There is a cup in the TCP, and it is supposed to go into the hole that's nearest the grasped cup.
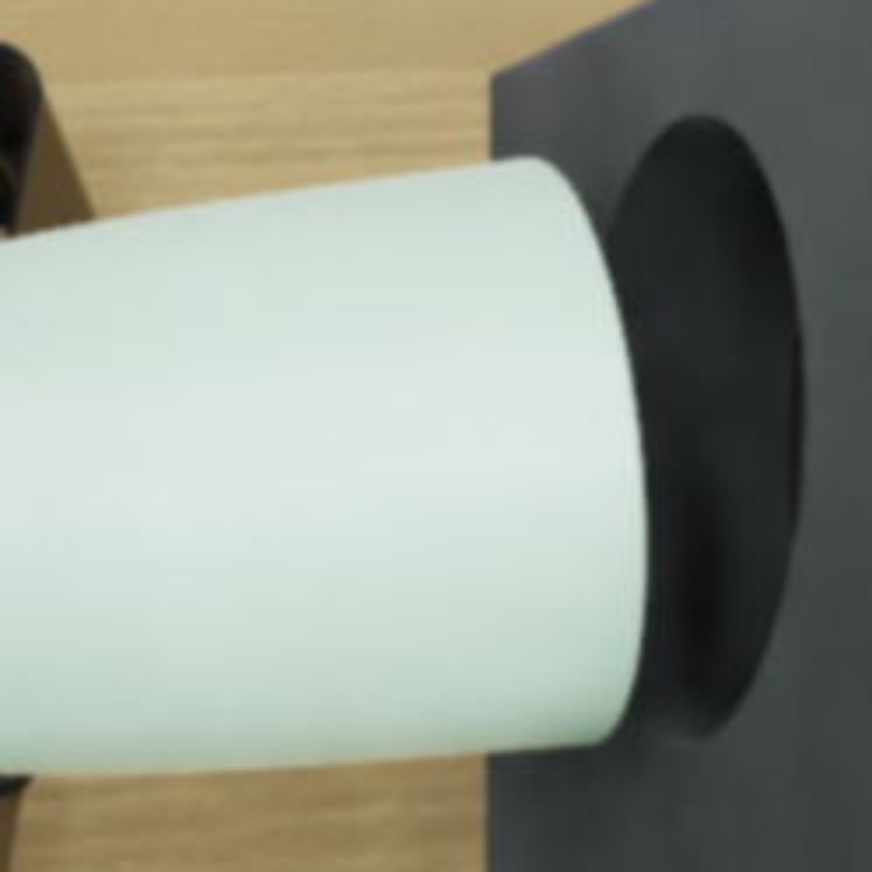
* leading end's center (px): (560, 449)
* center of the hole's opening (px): (683, 428)
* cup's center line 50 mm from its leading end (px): (180, 490)
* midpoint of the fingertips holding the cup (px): (8, 503)
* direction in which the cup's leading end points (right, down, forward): [0.92, -0.10, 0.39]
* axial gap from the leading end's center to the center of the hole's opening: 8 mm
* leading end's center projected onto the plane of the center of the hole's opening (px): (619, 450)
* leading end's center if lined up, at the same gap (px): (622, 426)
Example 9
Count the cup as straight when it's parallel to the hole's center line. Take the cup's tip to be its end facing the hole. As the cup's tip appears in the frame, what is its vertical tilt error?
Tip tilted up
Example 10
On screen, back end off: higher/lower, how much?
Lower, 7°
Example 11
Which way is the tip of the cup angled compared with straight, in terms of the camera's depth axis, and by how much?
Toward the camera, 4°
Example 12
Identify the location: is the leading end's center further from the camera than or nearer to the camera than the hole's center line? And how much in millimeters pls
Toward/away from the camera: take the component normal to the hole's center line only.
further, 25 mm
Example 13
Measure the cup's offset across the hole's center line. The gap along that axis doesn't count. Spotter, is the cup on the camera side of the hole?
No
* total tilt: 8 deg
